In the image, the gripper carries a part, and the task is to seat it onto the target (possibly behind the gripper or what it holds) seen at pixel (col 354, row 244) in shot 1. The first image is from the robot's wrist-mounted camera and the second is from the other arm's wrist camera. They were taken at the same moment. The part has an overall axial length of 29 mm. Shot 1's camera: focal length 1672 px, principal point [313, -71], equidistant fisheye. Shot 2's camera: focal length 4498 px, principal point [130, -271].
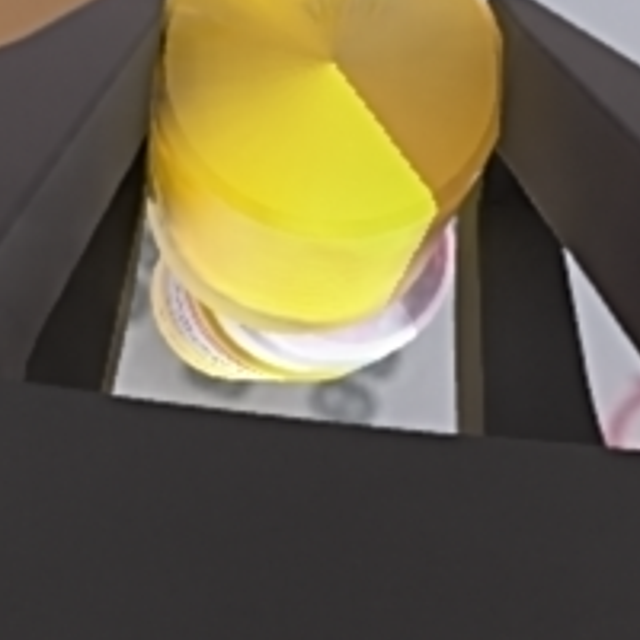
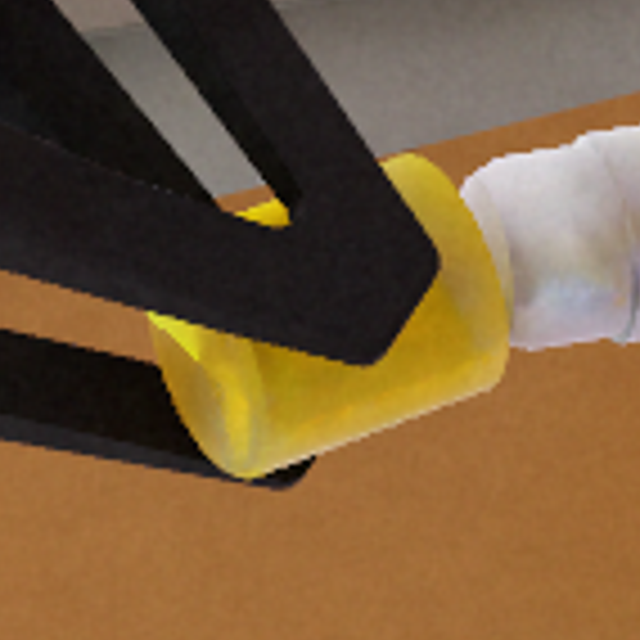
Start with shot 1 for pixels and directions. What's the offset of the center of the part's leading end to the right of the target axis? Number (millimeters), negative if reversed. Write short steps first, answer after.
Leading end at [295, 192], target at [354, 244]
Gap along the axis ≈ 5.3 mm
Pushed straight on, it lands at [286, 199]
Its miss has a component of 67.2 px to the left
Scale that way ≈ 10.99 px/mm
Offset = 67.2 / 10.99 = 6.1 mm
Answer: -6.1
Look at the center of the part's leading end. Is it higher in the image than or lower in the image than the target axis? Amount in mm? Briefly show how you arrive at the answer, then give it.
Leading end at [295, 192], target at [354, 244]
Gap along the axis ≈ 5.3 mm
Pushed straight on, it lands at [286, 199]
Its miss has a component of 43.8 px toward the top of the picture
Scale that way ≈ 10.97 px/mm
Offset = 43.8 / 10.97 = 4.0 mm
Answer: higher, 4.0 mm
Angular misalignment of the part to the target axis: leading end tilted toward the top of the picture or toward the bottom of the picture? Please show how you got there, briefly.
Leading end at [295, 192]
20 mm back along its center line: [319, 108]
If it were straight, that would be at [334, 163]
The difference has a component of 55.4 px toward the top of the picture
At about 13.03 px/mm, that's 55.4 / 13.03 = 4.3 mm
Its rear end leans asin(4.3 / 20) = 12° that way, so its leading end points toward the bottom of the picture
Answer: down
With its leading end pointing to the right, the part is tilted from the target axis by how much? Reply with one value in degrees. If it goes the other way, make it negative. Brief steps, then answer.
Leading end at [295, 192]
20 mm back along its center line: [319, 108]
If it were straight, that would be at [334, 163]
The difference has a component of 13.5 px to the left
At about 13.09 px/mm, that's 13.5 / 13.09 = 1.0 mm
Its rear end leans asin(1.0 / 20) = 3° that way, so its leading end points to the right
Answer: 3
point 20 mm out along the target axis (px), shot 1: [399, 223]
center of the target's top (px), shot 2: [473, 261]
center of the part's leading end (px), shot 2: [444, 272]
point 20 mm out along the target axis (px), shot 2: [292, 292]
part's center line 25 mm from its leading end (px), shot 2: [234, 349]
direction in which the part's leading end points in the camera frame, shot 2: [0.89, -0.27, 0.37]
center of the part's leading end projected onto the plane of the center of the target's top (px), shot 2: [492, 263]
